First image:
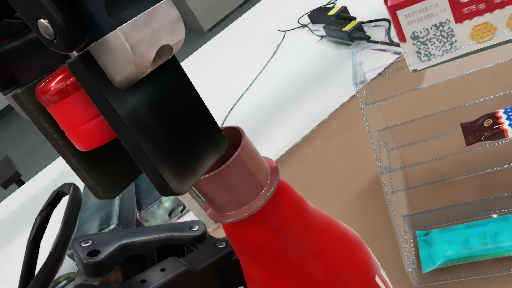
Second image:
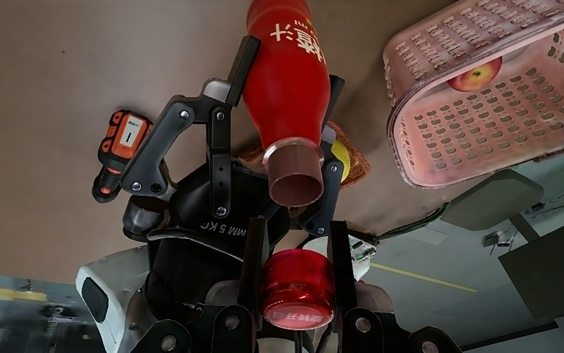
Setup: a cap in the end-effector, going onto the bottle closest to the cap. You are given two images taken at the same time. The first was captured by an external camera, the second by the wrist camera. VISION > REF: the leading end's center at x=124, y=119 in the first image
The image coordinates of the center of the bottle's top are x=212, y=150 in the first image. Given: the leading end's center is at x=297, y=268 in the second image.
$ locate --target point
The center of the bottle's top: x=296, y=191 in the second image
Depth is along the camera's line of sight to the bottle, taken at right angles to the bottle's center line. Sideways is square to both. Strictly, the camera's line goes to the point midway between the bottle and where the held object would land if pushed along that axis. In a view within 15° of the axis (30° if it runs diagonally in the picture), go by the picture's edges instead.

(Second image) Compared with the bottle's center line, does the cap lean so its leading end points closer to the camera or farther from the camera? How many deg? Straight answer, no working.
farther, 8 degrees
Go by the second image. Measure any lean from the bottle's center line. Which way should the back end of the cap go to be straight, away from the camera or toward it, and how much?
Away from the camera, 8 degrees.
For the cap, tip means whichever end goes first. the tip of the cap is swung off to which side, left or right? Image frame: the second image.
right
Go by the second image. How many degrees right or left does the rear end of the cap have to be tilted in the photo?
5° right.
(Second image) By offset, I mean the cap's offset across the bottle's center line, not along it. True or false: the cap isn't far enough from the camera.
False
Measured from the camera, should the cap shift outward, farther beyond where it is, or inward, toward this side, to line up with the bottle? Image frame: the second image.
Inward
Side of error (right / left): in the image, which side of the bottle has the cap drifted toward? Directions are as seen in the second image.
Left
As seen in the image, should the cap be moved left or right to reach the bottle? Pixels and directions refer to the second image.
Right
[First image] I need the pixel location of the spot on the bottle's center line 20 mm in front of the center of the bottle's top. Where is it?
x=175, y=103
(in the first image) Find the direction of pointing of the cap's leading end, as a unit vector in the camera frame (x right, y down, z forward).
[0.49, 0.79, 0.38]
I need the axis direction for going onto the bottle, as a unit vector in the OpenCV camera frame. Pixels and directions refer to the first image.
[0.49, 0.70, 0.52]
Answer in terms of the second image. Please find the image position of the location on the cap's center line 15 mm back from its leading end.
x=297, y=305
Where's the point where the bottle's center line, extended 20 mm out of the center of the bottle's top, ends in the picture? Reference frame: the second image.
x=301, y=232
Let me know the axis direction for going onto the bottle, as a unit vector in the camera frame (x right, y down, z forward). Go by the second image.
[-0.05, -0.76, 0.65]
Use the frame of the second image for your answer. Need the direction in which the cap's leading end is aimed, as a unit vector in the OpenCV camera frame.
[0.04, -0.66, 0.75]
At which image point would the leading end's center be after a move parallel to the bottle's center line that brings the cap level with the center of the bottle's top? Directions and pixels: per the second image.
x=292, y=211
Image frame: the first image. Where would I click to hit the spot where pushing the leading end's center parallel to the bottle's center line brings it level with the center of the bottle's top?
x=184, y=187
